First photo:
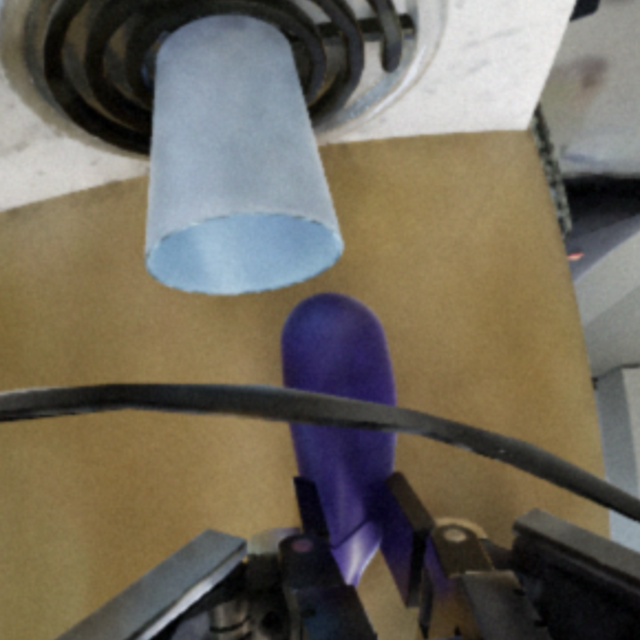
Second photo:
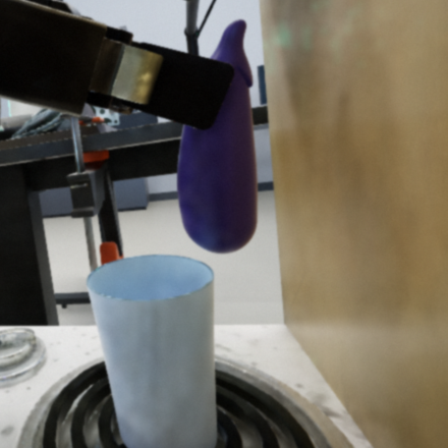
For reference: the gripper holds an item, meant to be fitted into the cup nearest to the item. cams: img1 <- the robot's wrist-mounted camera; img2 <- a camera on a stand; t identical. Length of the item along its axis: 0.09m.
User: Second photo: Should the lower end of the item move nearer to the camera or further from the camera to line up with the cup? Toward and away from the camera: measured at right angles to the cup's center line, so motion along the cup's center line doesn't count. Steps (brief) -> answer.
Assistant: The second photo: leading end at (220, 252), cup at (147, 274)
The first photo: leading end at (325, 293), cup at (244, 259)
Let g be the gap along the axis, d the offset away from the second photo's camera, and s the offset to the right in the second photo
s ≈ 29.0 mm
In the second photo it looks 6.9 mm out along the axis: 0.94 g + 0.35 d - 0.04 s = 6.9
In the first photo it looks 22.2 mm across the axis (right is positive): 1.0 d + 0.09 s = 22.2
Solving: g = 1.3 mm, d = 19.6 mm
=> Nearer
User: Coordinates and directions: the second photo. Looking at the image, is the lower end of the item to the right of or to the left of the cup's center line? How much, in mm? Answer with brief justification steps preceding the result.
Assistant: Leading end at (220, 252), cup at (147, 274)
Gap along the axis ≈ 1.1 mm
Pushed straight in, it lands at (220, 254)
Its miss has a component of 75.6 px to the right
Scale that way ≈ 2.61 px/mm
Offset = 75.6 / 2.61 = 29.0 mm
=> Right, 29.0 mm
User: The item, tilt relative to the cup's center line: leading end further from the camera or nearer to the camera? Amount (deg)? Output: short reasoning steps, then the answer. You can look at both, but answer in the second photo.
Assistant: If it were straight, the item would be seen about 72° from end-on
It's seen about 73° from end-on
Its rear end leans 73 - 72 = 1° further from the camera, so its leading end points nearer to the camera
=> Nearer, 1°
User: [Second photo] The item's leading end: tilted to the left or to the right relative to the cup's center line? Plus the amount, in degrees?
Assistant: Left, 5°
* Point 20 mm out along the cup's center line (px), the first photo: (252, 336)
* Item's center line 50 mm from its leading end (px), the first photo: (345, 468)
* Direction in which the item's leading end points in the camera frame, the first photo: [-0.10, -0.99, 0.02]
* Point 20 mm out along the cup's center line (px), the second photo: (140, 224)
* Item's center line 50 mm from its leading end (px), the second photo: (219, 131)
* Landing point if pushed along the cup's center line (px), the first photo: (325, 290)
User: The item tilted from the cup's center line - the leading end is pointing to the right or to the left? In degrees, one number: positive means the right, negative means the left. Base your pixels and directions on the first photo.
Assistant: 0
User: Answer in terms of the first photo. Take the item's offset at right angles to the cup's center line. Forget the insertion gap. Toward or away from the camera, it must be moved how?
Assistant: Toward the camera
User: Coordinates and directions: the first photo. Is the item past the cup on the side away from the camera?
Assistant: Yes
